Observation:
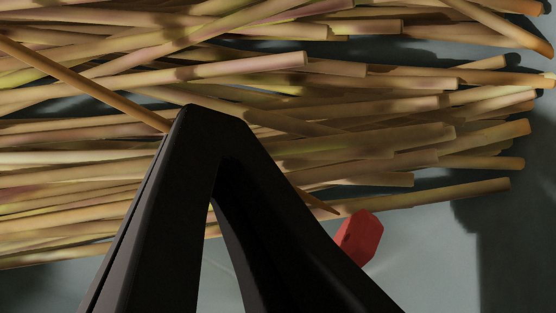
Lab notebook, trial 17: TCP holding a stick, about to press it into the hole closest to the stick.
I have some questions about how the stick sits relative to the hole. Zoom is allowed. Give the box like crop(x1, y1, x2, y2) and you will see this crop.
crop(290, 160, 390, 260)
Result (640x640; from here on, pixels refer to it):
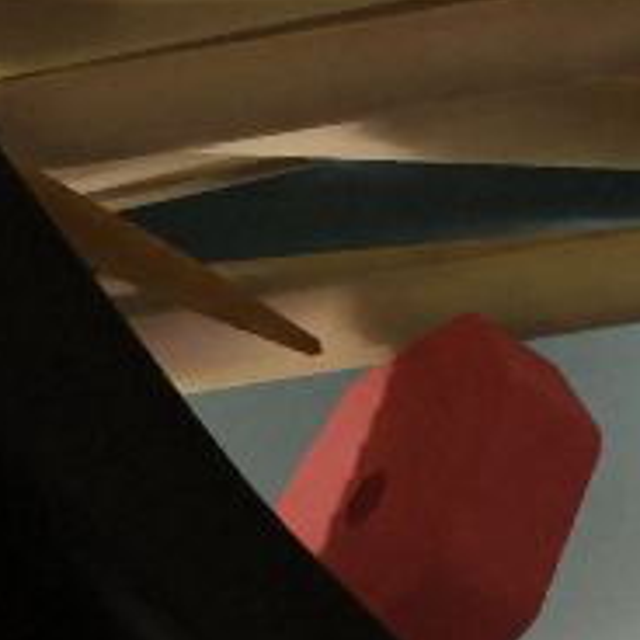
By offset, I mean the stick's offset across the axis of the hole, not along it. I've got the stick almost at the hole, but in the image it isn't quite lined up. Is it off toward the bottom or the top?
top
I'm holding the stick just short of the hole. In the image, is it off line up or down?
up
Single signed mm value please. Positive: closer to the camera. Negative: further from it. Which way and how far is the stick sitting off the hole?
-3.1
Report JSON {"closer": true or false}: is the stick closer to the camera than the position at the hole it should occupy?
{"closer": false}
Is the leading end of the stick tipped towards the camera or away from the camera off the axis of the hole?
away
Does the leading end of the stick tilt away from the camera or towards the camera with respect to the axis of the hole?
away
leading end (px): (323, 352)
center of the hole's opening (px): (365, 498)
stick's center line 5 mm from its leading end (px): (205, 292)
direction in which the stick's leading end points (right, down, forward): [0.83, 0.44, 0.34]
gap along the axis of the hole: 3.0 mm
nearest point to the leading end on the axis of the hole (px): (296, 452)
